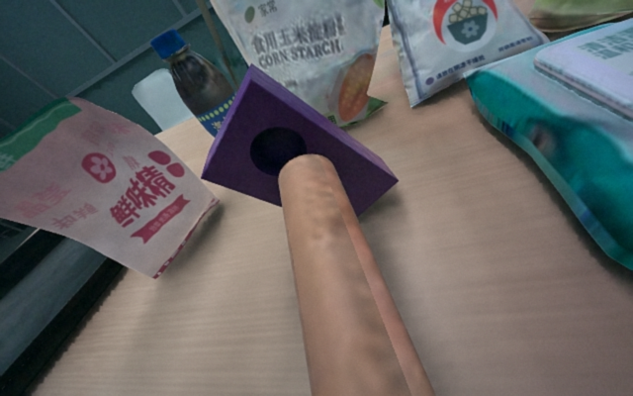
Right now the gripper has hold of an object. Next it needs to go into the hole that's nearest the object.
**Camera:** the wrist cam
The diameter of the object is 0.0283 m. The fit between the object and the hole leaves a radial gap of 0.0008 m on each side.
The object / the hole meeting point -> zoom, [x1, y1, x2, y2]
[110, 30, 460, 380]
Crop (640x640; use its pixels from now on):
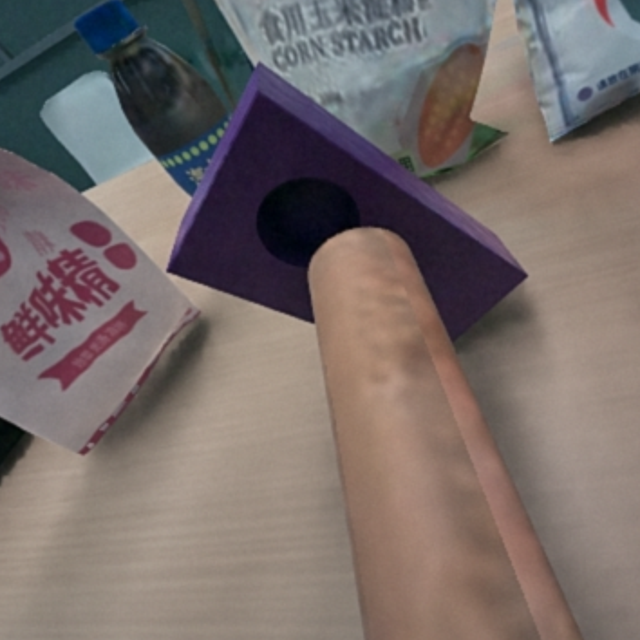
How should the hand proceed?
Swing the object's back end 4 degrees towards the camera, pivoting on its leading end. Shift the object 11.2 mm left and 5.0 mm towards the camera. Then push it straight in.
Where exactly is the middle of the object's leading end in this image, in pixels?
[360, 268]
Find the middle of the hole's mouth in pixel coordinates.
[310, 226]
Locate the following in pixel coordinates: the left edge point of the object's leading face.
[308, 280]
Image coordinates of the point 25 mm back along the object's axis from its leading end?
[382, 341]
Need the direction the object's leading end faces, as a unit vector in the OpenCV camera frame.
[-0.23, -0.73, 0.64]
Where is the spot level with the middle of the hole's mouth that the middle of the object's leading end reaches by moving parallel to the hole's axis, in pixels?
[350, 232]
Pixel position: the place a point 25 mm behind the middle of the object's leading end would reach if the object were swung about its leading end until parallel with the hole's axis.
[380, 336]
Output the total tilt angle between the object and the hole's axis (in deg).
4
